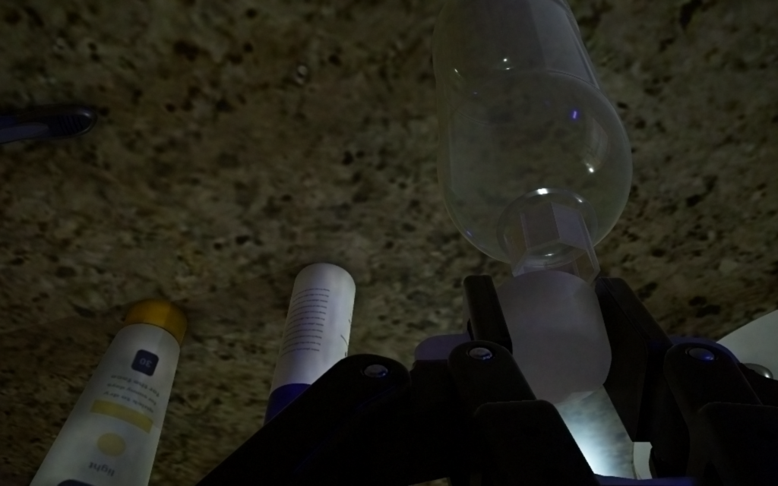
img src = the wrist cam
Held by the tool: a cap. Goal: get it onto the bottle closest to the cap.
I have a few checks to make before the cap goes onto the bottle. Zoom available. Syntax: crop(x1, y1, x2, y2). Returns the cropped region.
crop(420, 140, 670, 390)
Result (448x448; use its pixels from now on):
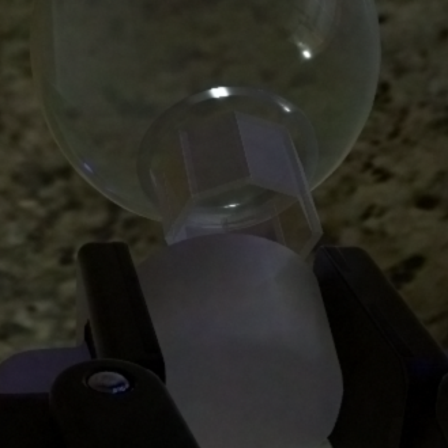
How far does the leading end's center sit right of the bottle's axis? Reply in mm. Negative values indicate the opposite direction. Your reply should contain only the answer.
-5.9
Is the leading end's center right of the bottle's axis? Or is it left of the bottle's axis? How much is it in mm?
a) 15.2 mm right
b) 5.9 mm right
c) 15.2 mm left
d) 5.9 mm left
d
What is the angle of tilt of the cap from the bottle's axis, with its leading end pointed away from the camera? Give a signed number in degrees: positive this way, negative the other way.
1
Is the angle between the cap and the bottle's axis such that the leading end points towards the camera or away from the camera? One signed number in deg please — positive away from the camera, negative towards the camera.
1
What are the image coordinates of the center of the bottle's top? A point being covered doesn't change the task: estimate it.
(244, 236)
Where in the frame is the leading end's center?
(216, 308)
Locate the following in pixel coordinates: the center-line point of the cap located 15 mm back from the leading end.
(232, 391)
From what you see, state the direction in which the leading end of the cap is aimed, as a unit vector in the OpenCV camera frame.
[0.04, -0.62, 0.78]
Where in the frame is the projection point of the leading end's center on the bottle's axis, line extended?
(261, 309)
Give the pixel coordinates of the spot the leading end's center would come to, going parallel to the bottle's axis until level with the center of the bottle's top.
(201, 236)
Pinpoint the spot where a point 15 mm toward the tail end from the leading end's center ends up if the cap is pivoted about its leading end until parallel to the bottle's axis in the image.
(233, 391)
